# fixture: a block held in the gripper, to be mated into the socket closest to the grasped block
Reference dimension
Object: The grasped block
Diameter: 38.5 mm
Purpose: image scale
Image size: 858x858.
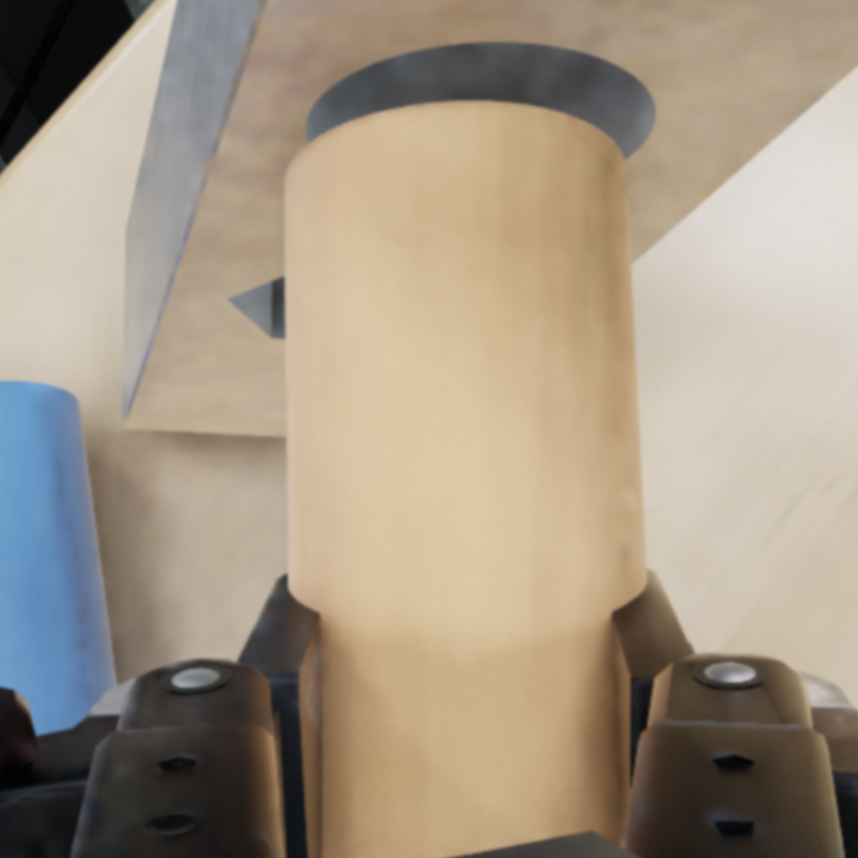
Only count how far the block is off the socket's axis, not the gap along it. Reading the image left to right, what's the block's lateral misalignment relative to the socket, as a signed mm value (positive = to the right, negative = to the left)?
-2.9 mm

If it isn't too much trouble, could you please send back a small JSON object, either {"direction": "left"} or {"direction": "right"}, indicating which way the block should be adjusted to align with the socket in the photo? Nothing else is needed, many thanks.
{"direction": "right"}
